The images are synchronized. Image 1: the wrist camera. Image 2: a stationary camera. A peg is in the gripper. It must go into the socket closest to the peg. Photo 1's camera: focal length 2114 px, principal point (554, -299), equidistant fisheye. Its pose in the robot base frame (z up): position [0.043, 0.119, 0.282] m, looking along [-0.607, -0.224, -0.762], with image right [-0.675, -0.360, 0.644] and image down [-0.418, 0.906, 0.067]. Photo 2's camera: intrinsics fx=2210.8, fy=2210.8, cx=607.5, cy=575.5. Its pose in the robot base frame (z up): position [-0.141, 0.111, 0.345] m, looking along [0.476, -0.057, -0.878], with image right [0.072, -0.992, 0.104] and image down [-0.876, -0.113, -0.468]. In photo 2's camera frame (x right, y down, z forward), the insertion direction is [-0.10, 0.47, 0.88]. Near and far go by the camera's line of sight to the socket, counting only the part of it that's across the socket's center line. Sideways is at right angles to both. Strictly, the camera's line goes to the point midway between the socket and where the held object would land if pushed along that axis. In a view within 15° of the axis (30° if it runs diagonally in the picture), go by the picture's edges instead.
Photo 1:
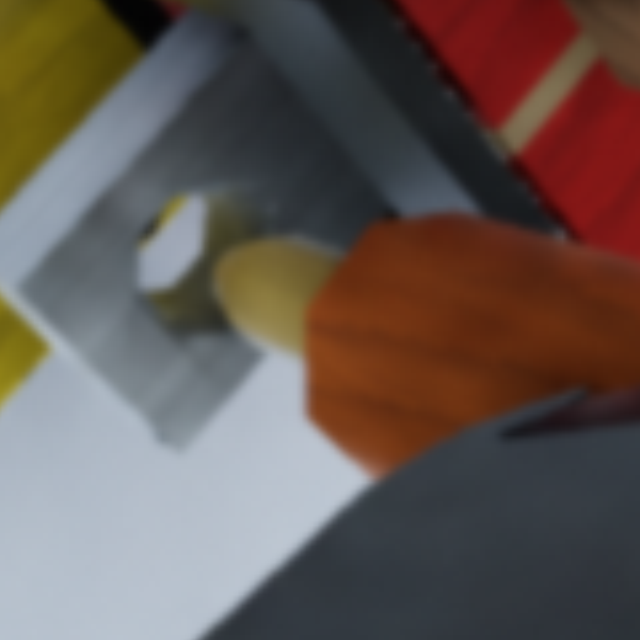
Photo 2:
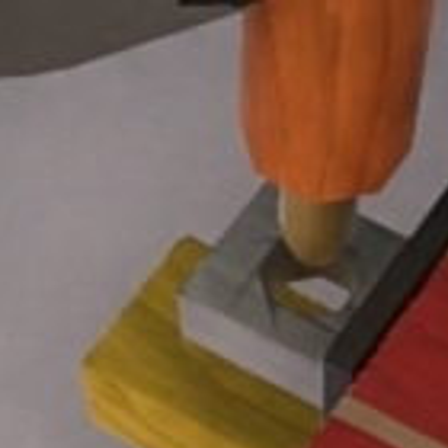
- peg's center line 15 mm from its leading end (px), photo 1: (401, 338)
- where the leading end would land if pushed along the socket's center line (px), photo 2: (314, 274)
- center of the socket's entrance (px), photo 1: (203, 261)
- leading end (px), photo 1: (236, 275)
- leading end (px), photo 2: (313, 252)
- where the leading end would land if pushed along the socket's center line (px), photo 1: (206, 259)

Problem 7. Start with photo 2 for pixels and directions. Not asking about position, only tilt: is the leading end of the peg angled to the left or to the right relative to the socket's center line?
left

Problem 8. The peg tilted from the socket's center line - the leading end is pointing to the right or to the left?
left

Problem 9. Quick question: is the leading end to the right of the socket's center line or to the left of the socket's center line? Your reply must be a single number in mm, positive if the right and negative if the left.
+0.1
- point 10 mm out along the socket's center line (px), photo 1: (301, 314)
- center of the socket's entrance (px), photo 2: (312, 273)
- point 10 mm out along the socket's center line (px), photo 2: (310, 203)
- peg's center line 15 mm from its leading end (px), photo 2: (324, 142)
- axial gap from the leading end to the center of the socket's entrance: 3.2 mm
